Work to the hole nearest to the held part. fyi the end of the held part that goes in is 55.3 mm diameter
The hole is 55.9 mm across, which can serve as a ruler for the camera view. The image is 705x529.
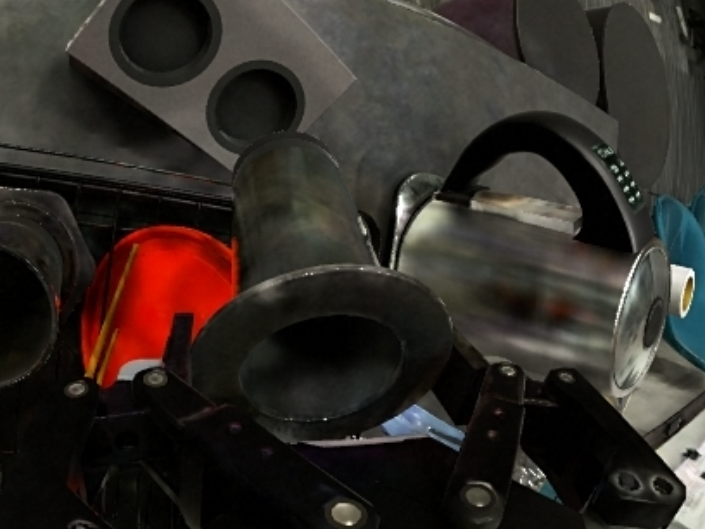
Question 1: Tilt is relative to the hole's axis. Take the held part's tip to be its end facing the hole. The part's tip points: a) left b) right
b
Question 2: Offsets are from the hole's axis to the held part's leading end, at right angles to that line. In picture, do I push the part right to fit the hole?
Yes
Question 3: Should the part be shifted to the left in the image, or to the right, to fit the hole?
It should be shifted to the right.
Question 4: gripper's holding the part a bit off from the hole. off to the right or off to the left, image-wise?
to the left
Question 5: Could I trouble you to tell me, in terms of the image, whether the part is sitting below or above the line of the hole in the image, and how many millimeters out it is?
Below, 6.9 mm
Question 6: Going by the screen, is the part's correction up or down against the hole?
The correction is up on the screen.
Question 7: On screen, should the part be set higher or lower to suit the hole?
higher
